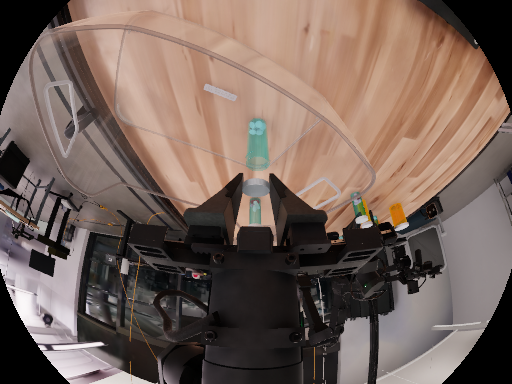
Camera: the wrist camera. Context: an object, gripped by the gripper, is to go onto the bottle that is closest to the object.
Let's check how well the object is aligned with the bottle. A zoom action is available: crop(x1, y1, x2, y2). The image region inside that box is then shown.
crop(200, 130, 300, 230)
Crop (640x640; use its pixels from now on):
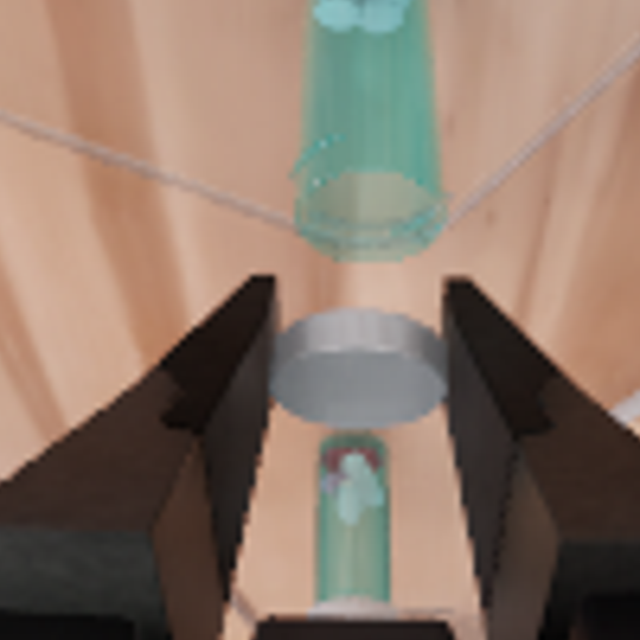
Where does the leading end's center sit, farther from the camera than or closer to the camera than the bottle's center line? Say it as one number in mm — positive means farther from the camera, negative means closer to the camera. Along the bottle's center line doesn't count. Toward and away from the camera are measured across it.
+11.4
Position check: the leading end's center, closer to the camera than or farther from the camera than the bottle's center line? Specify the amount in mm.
Farther, 11.4 mm
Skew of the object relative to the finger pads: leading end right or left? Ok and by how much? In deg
Unclear from this view: probably between 11° left and 23° right. I'd look again from closer, or from another side.
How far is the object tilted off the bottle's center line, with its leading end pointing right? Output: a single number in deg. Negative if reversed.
+1
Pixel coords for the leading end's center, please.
[359, 353]
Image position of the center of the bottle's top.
[370, 218]
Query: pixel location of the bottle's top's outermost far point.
[370, 265]
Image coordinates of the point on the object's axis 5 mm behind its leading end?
[358, 382]
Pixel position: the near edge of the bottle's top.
[370, 167]
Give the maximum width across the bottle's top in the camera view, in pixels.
154 px
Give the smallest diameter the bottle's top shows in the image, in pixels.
97 px
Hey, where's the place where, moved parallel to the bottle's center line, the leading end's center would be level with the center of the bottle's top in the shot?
[358, 265]
